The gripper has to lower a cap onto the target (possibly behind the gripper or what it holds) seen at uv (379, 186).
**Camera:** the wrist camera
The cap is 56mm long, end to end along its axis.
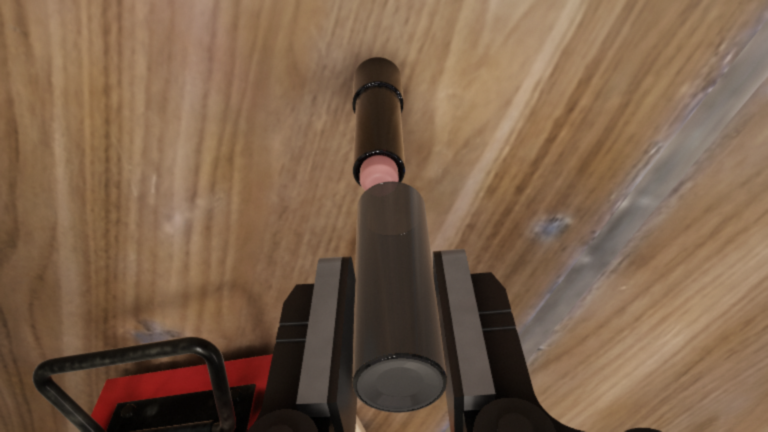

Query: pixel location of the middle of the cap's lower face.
(390, 209)
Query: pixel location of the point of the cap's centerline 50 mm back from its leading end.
(398, 359)
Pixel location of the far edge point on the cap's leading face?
(391, 236)
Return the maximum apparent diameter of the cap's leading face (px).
68 px
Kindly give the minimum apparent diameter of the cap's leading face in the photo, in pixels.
55 px
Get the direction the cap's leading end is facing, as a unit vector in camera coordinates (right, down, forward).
[-0.02, -0.60, 0.80]
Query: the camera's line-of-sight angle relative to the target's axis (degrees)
38°
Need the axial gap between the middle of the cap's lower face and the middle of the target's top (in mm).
13.5 mm
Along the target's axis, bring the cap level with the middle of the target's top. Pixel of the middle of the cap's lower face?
(389, 179)
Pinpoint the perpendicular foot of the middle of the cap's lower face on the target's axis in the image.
(379, 216)
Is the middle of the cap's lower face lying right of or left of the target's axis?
Right
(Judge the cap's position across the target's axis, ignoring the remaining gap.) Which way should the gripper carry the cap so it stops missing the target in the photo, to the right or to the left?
It should carry it to the left.
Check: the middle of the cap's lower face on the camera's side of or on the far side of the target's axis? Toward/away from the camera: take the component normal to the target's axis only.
Camera's side
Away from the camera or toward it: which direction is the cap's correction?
Away from the camera.
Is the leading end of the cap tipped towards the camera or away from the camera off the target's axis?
Away
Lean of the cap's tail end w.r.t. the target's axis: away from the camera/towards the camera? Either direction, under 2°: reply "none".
Towards
